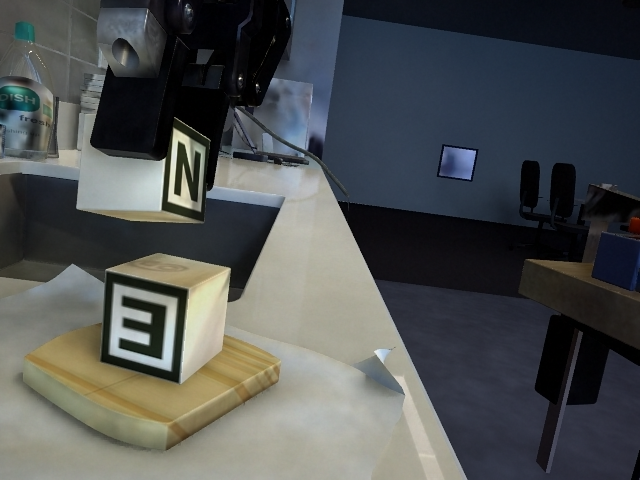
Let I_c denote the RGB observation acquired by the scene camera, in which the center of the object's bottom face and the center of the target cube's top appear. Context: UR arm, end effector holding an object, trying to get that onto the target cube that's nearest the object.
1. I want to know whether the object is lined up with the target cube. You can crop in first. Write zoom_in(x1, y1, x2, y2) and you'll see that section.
zoom_in(60, 60, 340, 340)
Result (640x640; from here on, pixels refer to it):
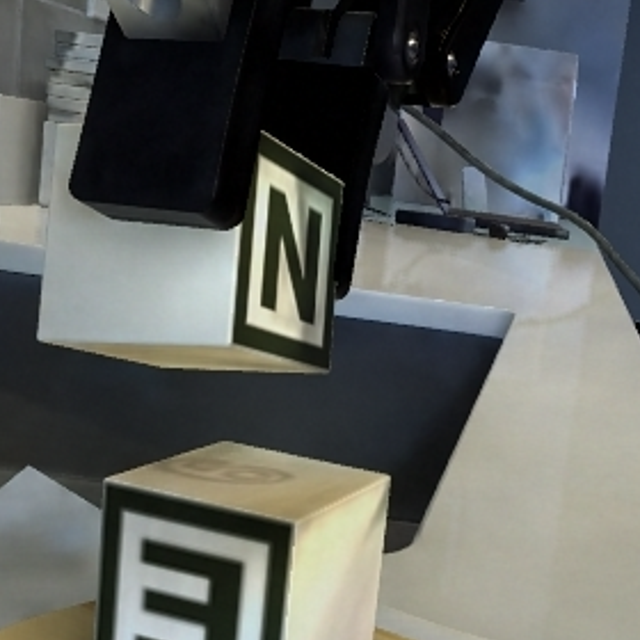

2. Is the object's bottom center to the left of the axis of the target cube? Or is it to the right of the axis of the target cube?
Left

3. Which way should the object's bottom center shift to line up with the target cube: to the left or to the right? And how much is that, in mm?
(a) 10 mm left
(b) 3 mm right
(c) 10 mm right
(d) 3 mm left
c

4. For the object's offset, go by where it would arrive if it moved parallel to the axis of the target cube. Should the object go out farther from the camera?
No
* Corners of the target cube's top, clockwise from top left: (97, 476), (223, 439), (395, 474), (297, 521)
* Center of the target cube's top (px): (256, 475)
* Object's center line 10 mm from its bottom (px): (198, 291)
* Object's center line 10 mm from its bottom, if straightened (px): (197, 290)
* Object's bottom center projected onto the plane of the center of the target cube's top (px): (185, 452)

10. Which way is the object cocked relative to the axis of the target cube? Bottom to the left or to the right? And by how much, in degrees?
0.4° left

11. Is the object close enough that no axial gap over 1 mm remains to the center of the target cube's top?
No

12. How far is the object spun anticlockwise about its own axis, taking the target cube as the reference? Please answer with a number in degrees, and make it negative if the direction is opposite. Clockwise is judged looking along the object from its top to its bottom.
0.4

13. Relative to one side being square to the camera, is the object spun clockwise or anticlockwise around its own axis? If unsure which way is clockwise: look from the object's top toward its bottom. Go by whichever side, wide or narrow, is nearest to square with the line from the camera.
Clockwise
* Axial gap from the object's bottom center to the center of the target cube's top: 14 mm
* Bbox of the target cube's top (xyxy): [97, 439, 395, 521]

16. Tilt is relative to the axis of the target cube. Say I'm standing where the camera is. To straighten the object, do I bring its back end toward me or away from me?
Toward

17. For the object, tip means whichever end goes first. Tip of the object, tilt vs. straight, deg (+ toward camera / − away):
15.8°
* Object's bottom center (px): (192, 358)
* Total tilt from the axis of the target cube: 15.8°
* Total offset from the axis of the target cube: 15 mm
